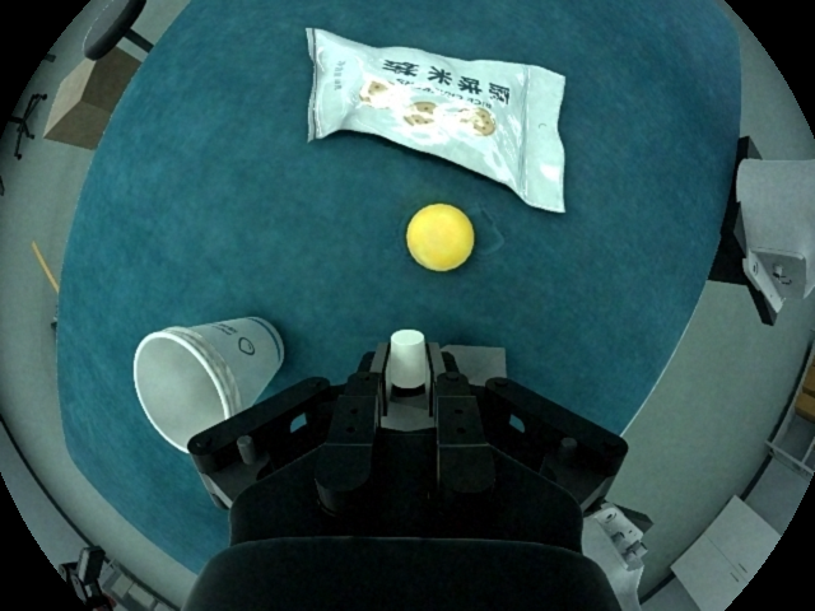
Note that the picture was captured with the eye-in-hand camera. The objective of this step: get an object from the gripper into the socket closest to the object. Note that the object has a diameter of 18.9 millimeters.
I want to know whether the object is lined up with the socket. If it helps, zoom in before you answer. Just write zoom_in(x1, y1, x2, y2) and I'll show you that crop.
zoom_in(340, 290, 470, 420)
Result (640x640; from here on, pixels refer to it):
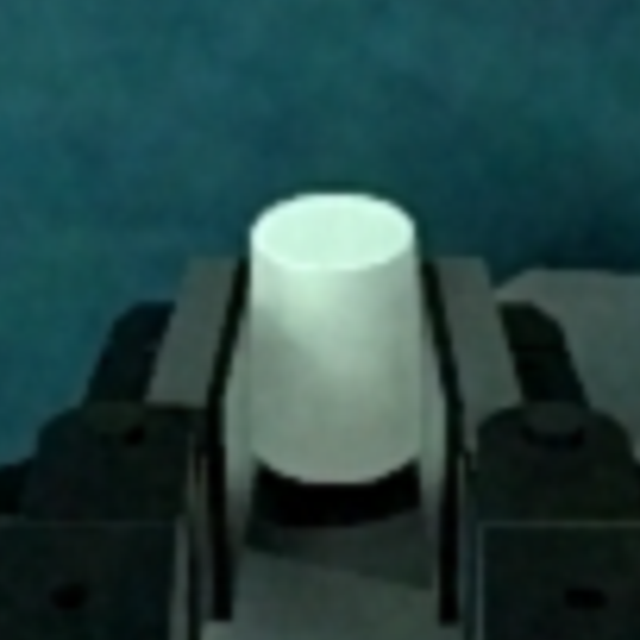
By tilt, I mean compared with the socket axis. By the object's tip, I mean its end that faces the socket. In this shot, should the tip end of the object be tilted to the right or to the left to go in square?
It should be tilted to the right.
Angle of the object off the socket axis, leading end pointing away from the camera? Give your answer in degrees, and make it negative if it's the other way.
14
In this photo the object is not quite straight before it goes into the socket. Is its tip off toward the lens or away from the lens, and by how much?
Away from the lens, 14°
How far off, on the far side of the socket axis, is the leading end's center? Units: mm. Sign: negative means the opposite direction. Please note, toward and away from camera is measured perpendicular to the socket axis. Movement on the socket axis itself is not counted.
-0.1
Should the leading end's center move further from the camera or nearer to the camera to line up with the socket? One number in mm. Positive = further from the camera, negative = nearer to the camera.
0.1
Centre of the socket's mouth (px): (347, 481)
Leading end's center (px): (336, 431)
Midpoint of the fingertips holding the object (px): (337, 371)
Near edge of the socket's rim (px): (354, 526)
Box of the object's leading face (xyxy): [247, 380, 426, 486]
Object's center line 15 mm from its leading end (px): (334, 311)
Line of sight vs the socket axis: 66°
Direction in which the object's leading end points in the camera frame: [0.01, 0.92, 0.38]
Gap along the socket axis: 6.0 mm
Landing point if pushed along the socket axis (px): (344, 482)
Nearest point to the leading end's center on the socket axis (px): (339, 430)
